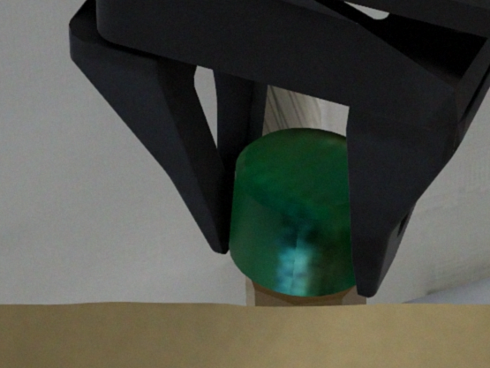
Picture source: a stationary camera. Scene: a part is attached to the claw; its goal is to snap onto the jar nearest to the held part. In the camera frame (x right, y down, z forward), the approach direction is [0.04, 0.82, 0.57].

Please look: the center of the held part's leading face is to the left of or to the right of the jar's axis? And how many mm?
left, 0.9 mm
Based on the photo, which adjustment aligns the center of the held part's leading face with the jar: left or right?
right
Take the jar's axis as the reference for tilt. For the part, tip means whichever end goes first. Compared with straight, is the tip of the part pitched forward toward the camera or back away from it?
The tip is pitched back away from the camera.
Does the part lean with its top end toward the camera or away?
toward
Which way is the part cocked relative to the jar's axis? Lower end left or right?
left
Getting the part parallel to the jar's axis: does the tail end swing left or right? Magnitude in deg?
left, 4.7 degrees
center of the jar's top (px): [305, 267]
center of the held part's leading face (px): [301, 249]
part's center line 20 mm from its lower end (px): [308, 176]
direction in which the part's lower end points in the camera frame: [-0.04, 0.80, 0.60]
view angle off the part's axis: 51.1 degrees
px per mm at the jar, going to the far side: 2.8
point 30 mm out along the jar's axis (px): [304, 154]
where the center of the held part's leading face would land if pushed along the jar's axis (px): [301, 268]
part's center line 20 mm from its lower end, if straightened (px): [300, 173]
